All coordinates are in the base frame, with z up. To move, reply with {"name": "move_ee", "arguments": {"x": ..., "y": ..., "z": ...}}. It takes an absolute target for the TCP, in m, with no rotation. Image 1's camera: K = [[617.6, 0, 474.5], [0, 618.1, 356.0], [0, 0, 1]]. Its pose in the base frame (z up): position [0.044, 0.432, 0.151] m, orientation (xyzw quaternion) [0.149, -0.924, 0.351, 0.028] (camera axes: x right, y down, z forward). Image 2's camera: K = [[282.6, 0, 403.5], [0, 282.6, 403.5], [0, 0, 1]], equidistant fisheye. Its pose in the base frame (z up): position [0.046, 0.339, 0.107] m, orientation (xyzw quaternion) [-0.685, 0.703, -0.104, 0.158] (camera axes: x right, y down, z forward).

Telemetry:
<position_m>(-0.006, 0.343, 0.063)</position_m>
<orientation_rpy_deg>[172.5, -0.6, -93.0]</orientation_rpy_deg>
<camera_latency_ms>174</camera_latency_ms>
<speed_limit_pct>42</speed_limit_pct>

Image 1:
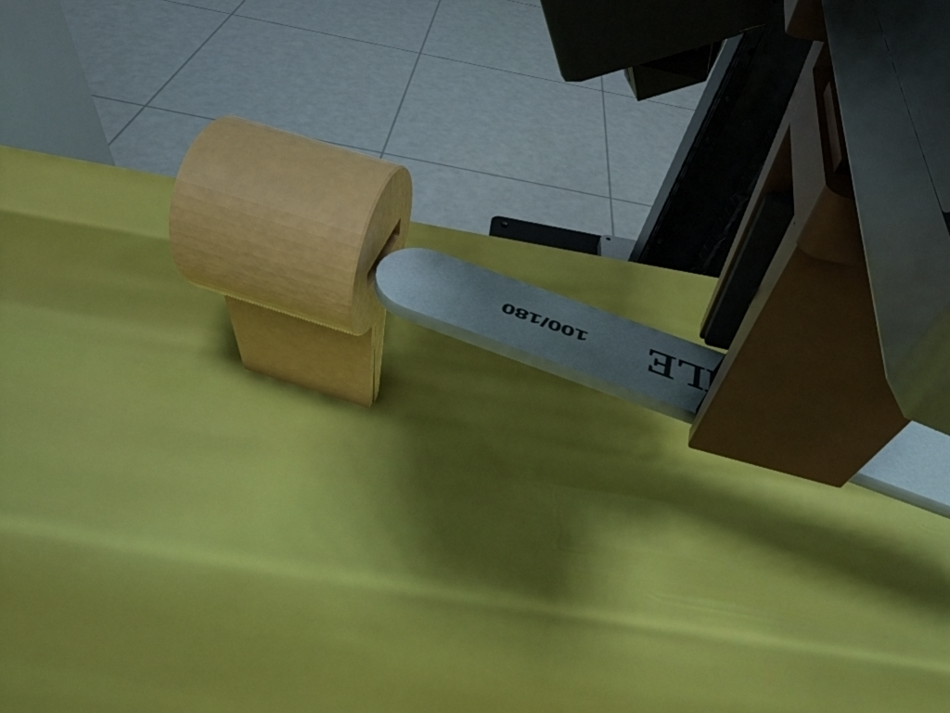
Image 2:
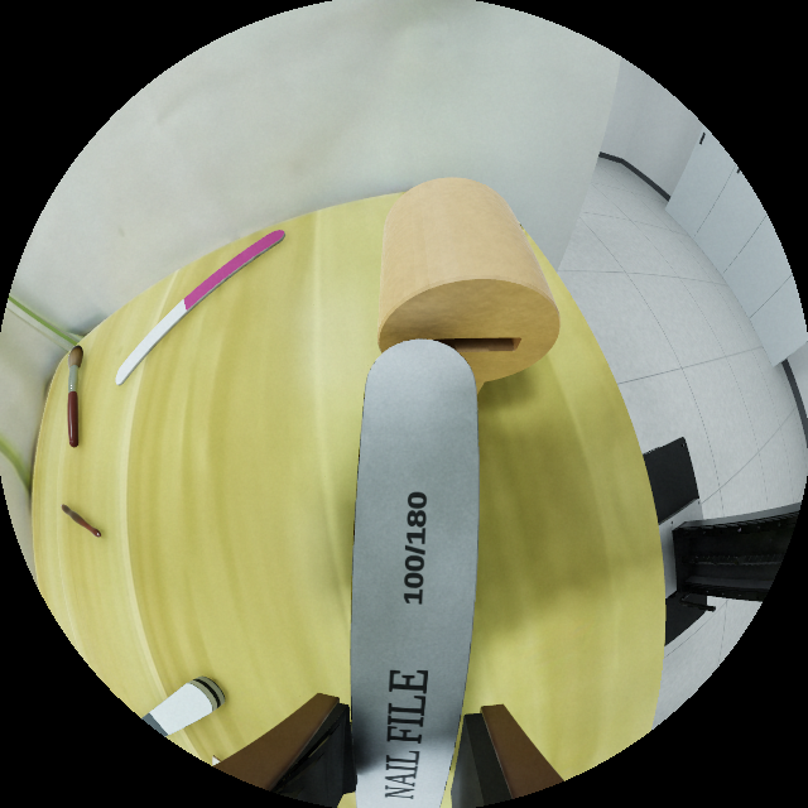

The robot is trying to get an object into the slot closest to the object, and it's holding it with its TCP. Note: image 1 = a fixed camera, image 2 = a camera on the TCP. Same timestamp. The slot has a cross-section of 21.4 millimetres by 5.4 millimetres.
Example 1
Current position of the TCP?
(-0.006, 0.343, 0.063)

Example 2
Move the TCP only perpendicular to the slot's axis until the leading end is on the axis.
{"name": "move_ee", "arguments": {"x": -0.006, "y": 0.332, "z": 0.058}}
